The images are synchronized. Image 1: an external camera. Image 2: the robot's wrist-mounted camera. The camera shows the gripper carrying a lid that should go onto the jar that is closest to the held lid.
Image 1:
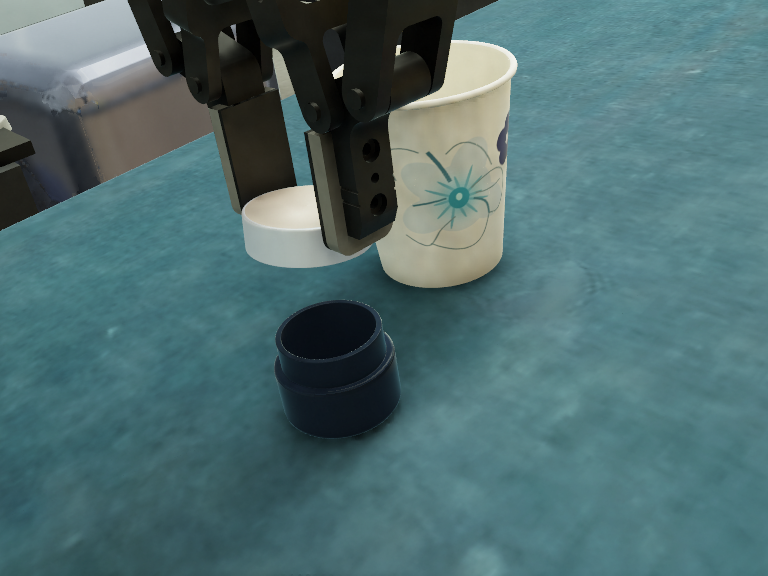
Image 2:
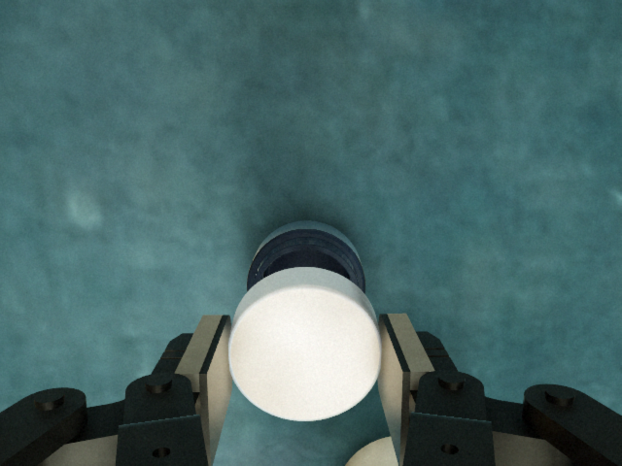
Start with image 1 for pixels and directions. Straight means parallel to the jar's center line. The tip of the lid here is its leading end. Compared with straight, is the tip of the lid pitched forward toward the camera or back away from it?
The tip is pitched forward toward the camera.
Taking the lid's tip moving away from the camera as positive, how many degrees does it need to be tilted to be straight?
5.7°
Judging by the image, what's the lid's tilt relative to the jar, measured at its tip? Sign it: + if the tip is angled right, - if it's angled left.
-6.6°
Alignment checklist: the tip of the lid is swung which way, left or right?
left
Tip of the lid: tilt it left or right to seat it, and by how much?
Right by 6.6°
